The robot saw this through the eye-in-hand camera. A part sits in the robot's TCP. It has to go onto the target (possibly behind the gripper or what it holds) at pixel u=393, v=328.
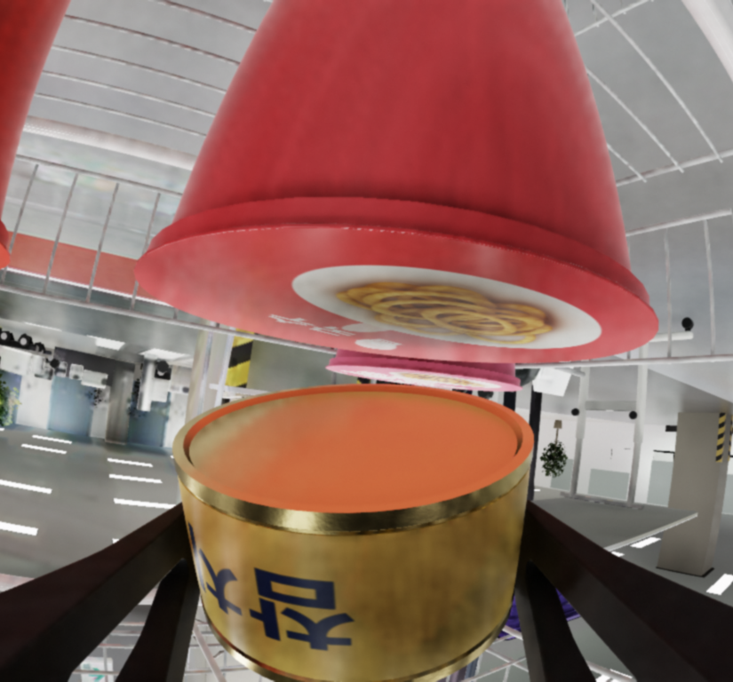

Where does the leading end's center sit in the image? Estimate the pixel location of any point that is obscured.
(352, 425)
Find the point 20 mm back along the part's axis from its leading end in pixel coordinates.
(355, 509)
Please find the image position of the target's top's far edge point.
(384, 357)
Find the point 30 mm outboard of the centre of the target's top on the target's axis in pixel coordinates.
(376, 465)
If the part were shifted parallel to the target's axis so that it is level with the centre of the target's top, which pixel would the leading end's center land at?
(365, 323)
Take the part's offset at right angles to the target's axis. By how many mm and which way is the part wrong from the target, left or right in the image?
6.1 mm left
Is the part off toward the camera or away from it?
toward
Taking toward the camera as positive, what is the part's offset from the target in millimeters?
2.0 mm
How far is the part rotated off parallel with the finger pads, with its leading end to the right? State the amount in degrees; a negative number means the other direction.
-1
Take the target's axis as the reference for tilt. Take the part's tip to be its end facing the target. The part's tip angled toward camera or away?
toward
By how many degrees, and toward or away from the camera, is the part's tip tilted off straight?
17 degrees, toward the camera.
